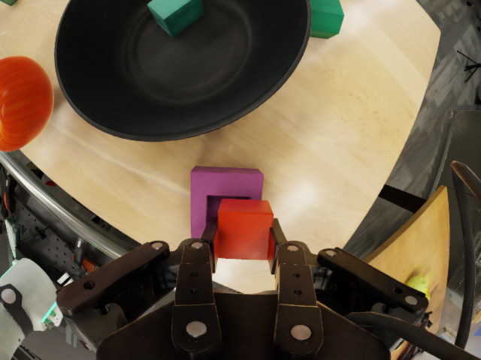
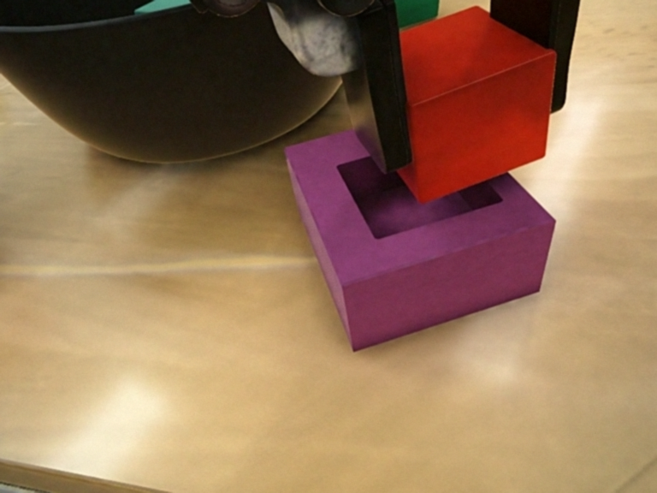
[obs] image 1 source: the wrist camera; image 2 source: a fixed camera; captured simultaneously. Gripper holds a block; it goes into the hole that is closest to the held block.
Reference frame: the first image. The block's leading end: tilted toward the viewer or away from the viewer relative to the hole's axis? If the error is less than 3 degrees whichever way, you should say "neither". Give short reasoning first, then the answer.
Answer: If it were straight, the block would be seen about 24° from end-on
It's seen about 23° from end-on
Its back end leans 24 - 23 = 1° toward the viewer, so its leading end points away from the viewer
So: neither

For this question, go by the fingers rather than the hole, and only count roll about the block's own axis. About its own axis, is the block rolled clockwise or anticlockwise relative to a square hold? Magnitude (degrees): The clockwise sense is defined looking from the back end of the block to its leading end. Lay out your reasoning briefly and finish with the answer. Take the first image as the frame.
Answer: Across its leading end, its midline runs from (221, 219) to (266, 221)
Square in the fingers, that would run from (221, 219) to (266, 221)
So it's rolled about 0°
So: 0 degrees

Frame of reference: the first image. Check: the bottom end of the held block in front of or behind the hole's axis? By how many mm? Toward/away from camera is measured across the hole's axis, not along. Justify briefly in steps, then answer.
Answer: The first image: leading end at (244, 220), hole at (228, 217)
The second image: leading end at (452, 147), hole at (413, 181)
Let g be the gap along the axis, d the offset away from the first image's camera, and s the offset to the right in the first image
s ≈ 11.1 mm
In the first image it looks 3.1 mm out along the axis: 0.38 g + 0.92 d - 0.08 s = 3.1
In the second image it looks 8.4 mm out along the axis: 0.79 g - 0.51 d + 0.33 s = 8.4
Solving: g = 6.9 mm, d = 1.5 mm
So: 1.5 mm behind

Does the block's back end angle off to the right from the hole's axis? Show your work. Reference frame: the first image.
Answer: Leading end at (244, 220)
20 mm back along its center line: (244, 232)
If it were straight, that would be at (247, 232)
The difference has a component of 2.6 px to the left
At about 1.58 px/mm, that's 2.6 / 1.58 = 1.6 mm
Its back end leans asin(1.6 / 20) = 5° that way, so its leading end points to the right
So: No

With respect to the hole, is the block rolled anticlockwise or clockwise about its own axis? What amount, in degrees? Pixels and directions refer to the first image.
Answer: 1 degree anticlockwise
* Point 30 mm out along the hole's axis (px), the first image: (229, 235)
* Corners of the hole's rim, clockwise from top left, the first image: (206, 195), (252, 196), (249, 237), (205, 236)
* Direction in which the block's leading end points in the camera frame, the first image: [0.01, -0.21, 0.98]
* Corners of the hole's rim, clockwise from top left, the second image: (335, 165), (444, 134), (504, 201), (375, 240)
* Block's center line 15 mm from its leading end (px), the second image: (449, 96)
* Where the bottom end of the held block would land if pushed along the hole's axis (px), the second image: (451, 169)
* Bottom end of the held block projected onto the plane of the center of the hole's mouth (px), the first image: (243, 217)
